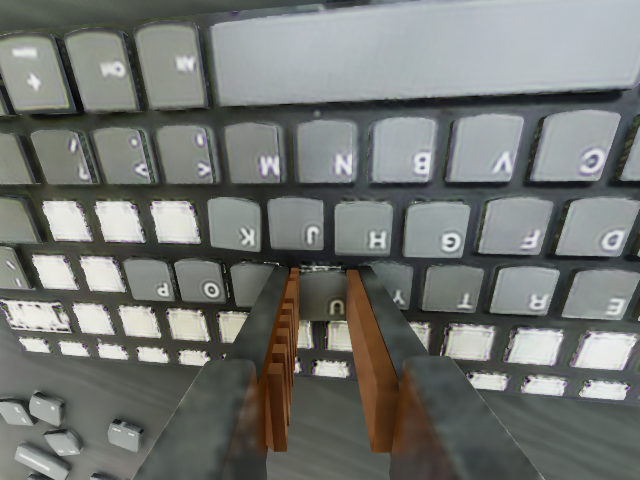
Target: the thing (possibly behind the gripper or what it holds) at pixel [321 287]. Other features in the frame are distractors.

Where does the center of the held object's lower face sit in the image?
(322, 294)
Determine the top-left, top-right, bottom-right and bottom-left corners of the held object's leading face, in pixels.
(296, 270), (350, 270), (347, 317), (296, 316)
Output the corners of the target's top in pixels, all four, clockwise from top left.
(298, 267), (344, 268), (344, 307), (300, 305)
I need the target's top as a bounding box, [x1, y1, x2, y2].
[298, 267, 344, 307]
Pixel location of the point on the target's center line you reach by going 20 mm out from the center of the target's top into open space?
(312, 331)
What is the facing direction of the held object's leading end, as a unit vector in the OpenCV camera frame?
[-0.01, -0.30, 0.95]
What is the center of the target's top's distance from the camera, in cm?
7.7 cm
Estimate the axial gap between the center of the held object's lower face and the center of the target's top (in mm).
3.7 mm
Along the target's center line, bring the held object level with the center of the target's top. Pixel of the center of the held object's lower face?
(323, 287)
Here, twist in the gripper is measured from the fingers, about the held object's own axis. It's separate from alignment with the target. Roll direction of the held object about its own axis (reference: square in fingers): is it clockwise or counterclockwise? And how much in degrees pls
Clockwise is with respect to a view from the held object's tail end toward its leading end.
clockwise, 1°
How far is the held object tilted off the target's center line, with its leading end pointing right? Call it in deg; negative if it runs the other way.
-7
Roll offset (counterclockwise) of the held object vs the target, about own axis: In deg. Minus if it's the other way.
-2
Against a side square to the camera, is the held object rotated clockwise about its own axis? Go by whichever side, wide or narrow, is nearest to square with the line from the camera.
yes
